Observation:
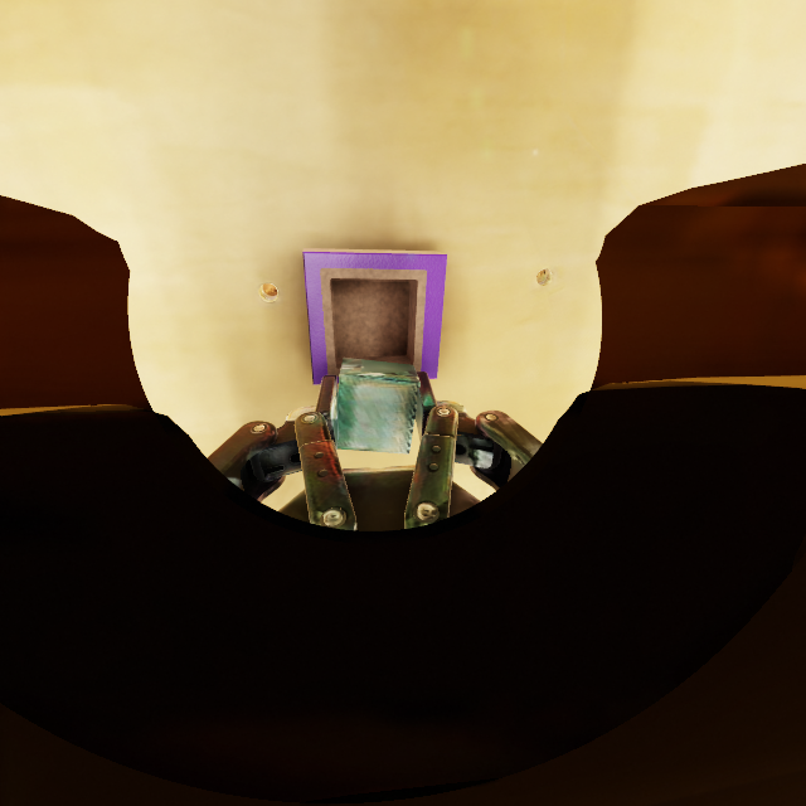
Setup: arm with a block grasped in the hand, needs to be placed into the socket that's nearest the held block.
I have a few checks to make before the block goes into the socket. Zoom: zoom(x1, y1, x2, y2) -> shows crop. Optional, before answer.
zoom(190, 210, 560, 580)
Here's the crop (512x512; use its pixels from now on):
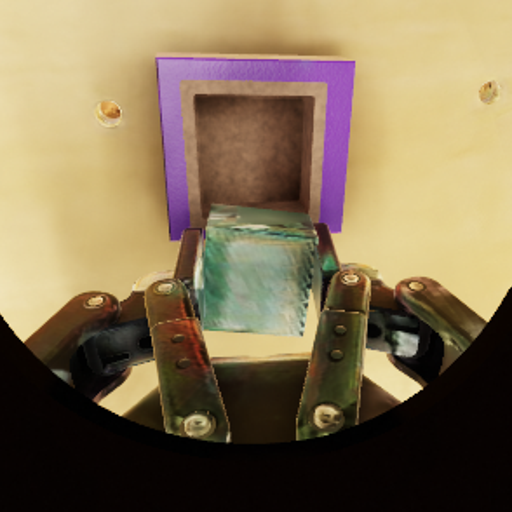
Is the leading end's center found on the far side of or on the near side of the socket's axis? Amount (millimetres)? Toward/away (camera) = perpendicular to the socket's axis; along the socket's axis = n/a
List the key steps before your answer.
Leading end at (255,255), socket at (255,158)
Gap along the axis ≈ 6.6 mm
Pushed straight in, it lands at (253,248)
Its miss has a component of 82.1 px to the far side
Scale that way ≈ 2.4 px/mm
Offset = 82.1 / 2.4 = 34.2 mm
Answer: far side, 34.2 mm
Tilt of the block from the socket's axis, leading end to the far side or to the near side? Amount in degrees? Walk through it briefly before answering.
Leading end at (255,255)
20 mm back along its center line: (256,277)
If it were straight, that would be at (263,278)
The difference has a component of 3.6 px to the near side
At about 2.42 px/mm, that's 3.6 / 2.42 = 1.5 mm
Its rear end leans asin(1.5 / 20) = 4° that way, so its leading end points to the far side
Answer: far side, 4°
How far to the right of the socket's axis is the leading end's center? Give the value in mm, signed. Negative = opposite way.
-14.2
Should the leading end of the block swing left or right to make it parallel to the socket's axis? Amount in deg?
left, 7°
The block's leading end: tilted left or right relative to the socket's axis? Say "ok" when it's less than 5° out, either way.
right
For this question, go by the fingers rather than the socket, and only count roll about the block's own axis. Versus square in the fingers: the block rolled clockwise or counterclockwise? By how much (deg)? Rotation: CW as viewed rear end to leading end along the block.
clockwise, 8°
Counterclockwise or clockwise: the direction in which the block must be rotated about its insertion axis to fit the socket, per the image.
counterclockwise
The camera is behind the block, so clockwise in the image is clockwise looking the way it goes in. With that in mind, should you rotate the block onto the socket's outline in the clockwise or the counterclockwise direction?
Rotate it in the counterclockwise direction.
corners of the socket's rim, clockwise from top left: (193,94), (315,95), (309,214), (199,219)
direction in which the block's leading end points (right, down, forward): [-0.08, -0.42, 0.90]
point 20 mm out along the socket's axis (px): (263,173)
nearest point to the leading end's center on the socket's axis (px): (258,163)
